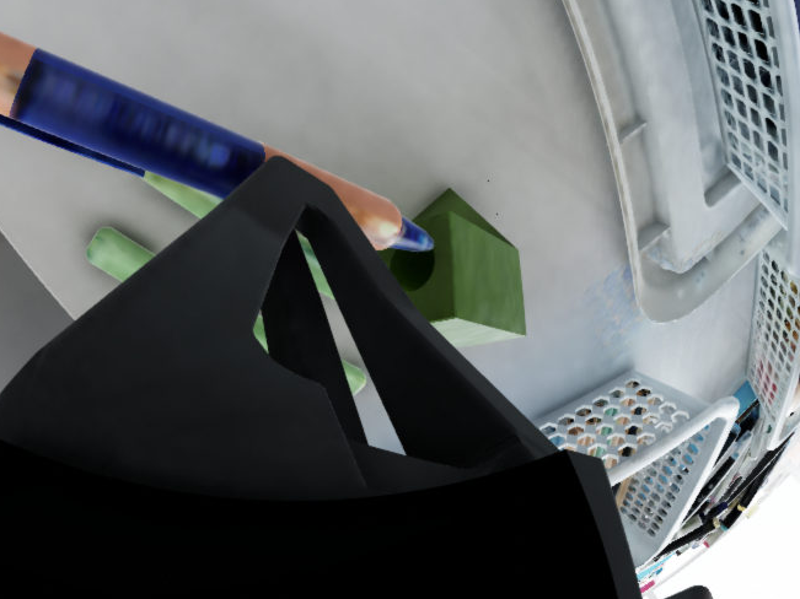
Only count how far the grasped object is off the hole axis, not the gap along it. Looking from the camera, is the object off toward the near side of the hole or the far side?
Near side
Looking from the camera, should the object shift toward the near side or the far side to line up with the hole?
Far side
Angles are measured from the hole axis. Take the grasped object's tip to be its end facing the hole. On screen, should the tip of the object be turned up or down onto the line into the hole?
down
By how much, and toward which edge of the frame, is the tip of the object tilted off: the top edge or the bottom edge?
2.2° toward the top edge
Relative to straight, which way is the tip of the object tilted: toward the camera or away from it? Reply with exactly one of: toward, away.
toward
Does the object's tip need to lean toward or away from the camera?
It needs to lean away from the camera.
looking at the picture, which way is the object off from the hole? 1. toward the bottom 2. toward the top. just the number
2
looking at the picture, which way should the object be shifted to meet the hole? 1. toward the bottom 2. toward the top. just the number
1
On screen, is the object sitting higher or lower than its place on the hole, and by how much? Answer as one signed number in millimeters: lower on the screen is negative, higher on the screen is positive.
+6.5 mm
